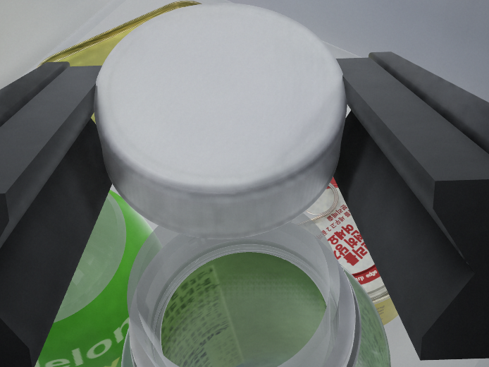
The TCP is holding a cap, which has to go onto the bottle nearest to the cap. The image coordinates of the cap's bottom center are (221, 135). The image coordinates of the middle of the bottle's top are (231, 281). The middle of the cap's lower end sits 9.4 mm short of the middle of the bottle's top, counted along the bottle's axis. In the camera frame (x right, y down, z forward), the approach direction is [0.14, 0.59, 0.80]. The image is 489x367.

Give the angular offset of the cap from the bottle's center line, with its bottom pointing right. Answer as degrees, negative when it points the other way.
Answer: -7
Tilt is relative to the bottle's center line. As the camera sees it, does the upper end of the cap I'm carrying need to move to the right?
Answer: No
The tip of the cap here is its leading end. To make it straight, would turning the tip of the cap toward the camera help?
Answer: Yes
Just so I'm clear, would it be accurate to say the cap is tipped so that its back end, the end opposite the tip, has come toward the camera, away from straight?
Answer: Yes
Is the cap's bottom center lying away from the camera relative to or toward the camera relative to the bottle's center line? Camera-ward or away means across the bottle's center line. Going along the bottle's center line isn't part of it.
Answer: away
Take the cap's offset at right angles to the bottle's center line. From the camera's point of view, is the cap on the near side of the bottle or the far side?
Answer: The far side.
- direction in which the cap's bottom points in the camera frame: [0.01, 0.58, 0.81]
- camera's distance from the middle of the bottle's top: 10.7 cm
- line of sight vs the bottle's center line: 27 degrees
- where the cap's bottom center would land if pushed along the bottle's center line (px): (228, 167)
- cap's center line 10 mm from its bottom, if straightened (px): (212, 96)
